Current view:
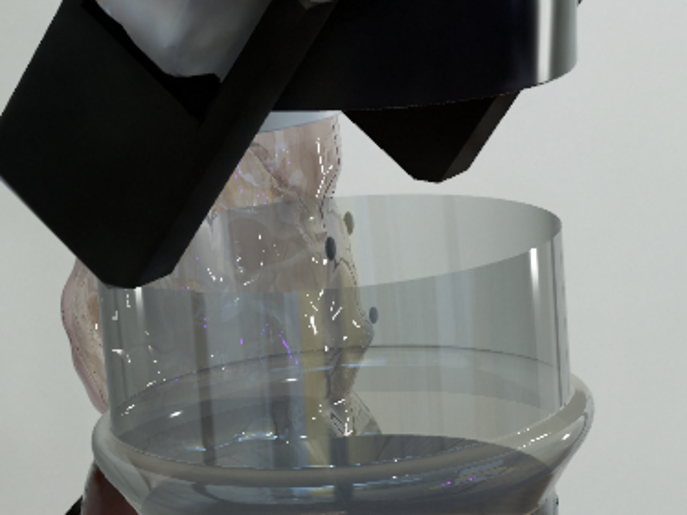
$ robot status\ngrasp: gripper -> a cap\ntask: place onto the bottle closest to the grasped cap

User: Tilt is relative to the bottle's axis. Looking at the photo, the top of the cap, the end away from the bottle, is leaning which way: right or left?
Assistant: right
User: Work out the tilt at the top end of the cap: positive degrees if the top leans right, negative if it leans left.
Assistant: +3°
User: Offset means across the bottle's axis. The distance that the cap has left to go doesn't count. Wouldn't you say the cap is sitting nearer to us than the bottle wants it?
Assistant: No
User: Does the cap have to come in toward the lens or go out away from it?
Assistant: in
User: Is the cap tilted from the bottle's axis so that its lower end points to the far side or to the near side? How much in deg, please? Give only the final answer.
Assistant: 2 deg to the far side
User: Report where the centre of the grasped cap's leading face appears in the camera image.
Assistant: (321, 65)
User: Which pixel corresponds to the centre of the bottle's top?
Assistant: (339, 402)
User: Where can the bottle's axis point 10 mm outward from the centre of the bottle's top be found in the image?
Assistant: (332, 308)
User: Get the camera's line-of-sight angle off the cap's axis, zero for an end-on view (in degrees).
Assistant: 80
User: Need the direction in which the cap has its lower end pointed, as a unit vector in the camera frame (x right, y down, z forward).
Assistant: [0.03, 0.97, 0.26]
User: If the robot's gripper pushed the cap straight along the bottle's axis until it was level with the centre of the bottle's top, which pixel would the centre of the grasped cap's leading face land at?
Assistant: (347, 388)
